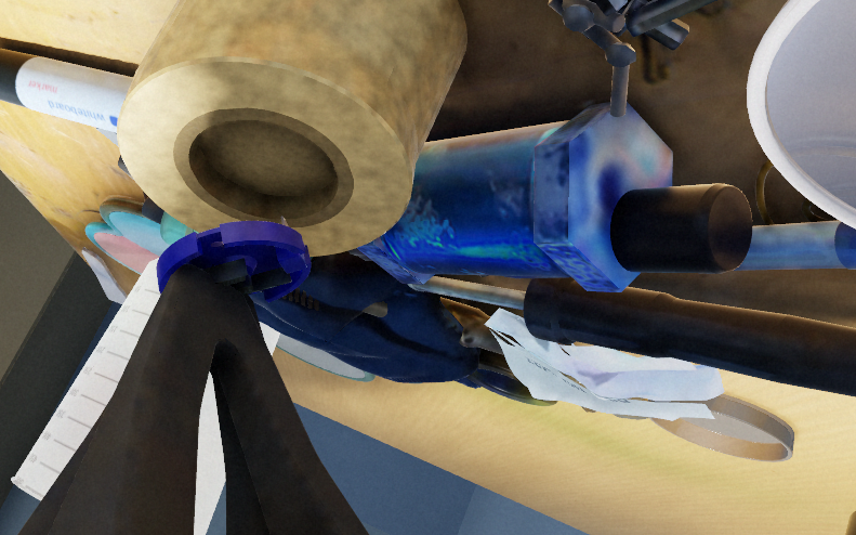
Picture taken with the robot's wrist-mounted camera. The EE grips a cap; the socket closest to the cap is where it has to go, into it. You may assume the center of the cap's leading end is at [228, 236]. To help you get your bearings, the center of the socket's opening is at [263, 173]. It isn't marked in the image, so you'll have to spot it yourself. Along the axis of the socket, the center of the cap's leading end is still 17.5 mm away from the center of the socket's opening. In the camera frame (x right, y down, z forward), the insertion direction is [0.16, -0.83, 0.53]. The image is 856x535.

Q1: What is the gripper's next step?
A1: Swing the cap's back end 22° to the left, pivoting on its leading end. Shift the cap 3 mm to the right and 2 mm away from the viewer. Then slide it straight in.

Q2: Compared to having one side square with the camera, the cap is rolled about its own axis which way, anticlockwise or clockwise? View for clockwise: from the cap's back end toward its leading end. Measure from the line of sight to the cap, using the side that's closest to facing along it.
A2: anticlockwise
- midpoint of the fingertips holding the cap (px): [214, 282]
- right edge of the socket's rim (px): [336, 194]
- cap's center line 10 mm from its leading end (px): [237, 285]
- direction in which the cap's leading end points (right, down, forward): [-0.21, -0.88, 0.43]
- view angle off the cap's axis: 61°
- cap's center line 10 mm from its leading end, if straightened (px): [215, 282]
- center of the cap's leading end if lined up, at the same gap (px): [244, 246]
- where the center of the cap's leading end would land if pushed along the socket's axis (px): [249, 163]
